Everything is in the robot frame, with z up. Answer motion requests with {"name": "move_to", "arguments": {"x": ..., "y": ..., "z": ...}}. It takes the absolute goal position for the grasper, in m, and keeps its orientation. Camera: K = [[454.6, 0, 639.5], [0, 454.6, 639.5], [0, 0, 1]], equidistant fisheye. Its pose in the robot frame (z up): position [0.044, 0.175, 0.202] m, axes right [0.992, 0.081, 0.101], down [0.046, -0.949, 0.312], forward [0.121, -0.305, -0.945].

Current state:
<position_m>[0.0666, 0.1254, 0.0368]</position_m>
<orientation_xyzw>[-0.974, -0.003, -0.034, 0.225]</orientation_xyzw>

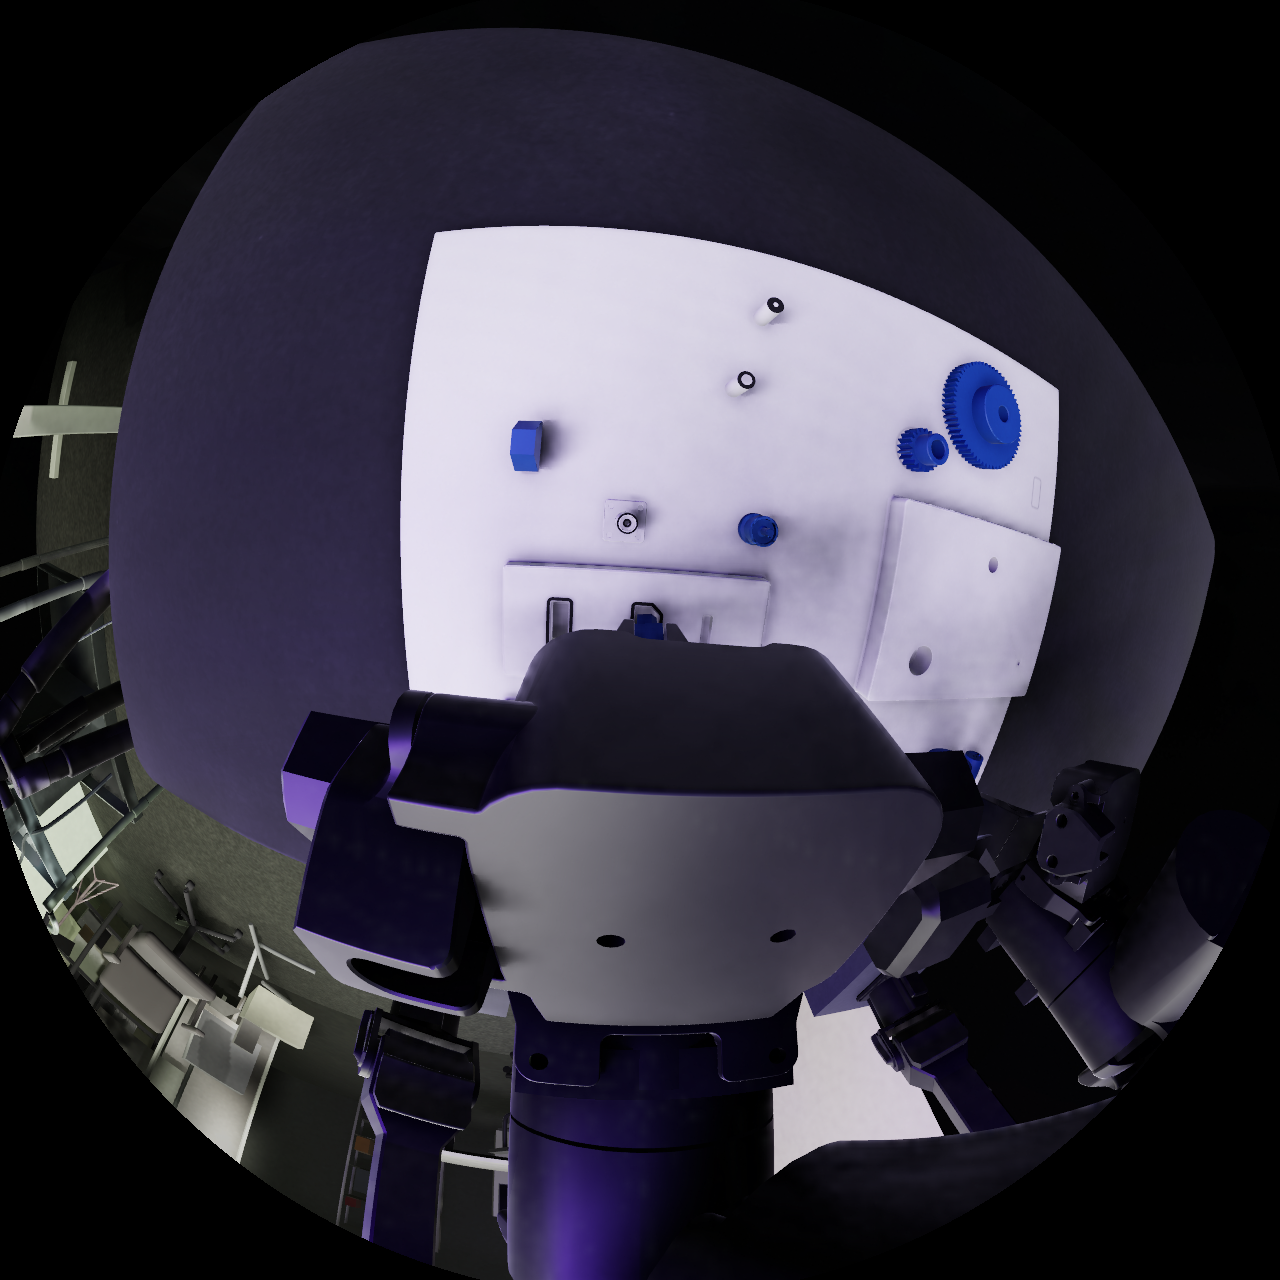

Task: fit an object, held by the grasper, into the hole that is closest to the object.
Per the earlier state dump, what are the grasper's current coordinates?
[0.0666, 0.1254, 0.0368]
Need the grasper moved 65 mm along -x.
{"name": "move_to", "arguments": {"x": 0.0016, "y": 0.1254, "z": 0.0368}}
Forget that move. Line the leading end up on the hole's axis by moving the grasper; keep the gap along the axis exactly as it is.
{"name": "move_to", "arguments": {"x": 0.0665, "y": 0.1251, "z": 0.0368}}
